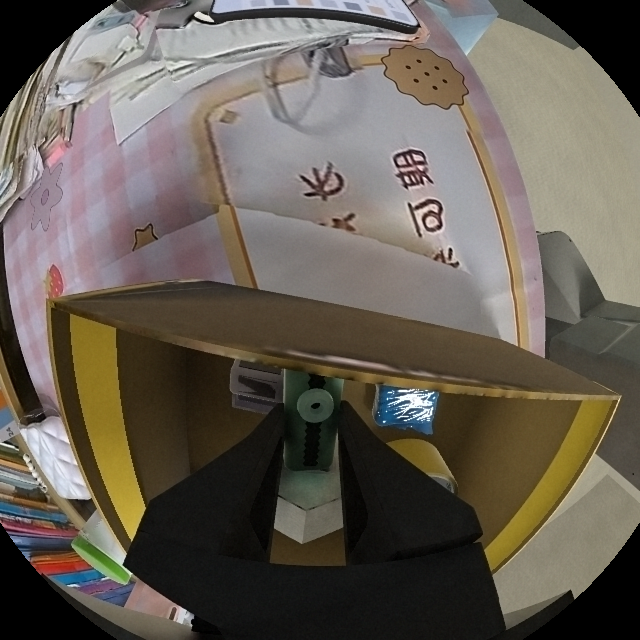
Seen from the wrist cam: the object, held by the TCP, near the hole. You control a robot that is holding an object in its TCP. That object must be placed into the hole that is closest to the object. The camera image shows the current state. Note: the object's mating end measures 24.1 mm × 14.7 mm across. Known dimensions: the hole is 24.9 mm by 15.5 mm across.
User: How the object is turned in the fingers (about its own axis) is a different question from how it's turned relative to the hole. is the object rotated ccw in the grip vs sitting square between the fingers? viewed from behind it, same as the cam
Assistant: yes

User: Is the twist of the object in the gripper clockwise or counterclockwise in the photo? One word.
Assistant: counterclockwise

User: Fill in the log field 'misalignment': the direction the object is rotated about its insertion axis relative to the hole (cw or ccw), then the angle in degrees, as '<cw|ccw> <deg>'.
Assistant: ccw 11

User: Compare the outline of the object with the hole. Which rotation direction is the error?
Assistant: Counterclockwise

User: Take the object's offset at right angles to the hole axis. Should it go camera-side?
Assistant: No.
